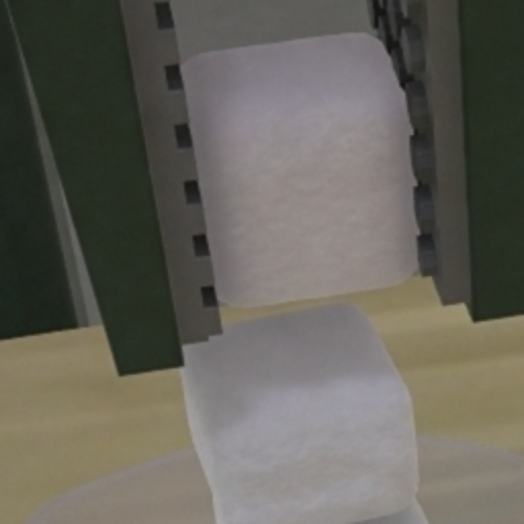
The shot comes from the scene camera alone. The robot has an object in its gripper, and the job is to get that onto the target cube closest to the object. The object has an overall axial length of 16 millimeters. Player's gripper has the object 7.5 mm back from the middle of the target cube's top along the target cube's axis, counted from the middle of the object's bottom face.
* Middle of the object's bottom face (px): (309, 265)
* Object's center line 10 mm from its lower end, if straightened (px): (296, 148)
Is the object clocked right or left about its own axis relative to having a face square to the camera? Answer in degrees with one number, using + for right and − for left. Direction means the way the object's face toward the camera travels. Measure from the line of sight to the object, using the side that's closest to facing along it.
6
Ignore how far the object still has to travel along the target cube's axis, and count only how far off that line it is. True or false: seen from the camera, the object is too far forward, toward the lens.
False
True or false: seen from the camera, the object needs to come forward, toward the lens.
True
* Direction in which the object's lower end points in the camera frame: [0.01, 0.74, 0.67]
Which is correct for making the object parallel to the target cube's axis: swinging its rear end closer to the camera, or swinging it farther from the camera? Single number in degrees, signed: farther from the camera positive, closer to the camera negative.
1
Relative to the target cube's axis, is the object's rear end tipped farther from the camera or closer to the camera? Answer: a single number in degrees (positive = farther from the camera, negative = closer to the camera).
-1
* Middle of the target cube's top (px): (290, 356)
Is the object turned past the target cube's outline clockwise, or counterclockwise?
clockwise
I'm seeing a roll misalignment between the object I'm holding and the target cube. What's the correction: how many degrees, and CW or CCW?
5° CCW
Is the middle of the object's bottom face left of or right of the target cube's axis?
Right
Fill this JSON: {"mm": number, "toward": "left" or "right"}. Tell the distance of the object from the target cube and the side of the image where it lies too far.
{"mm": 2.2, "toward": "right"}
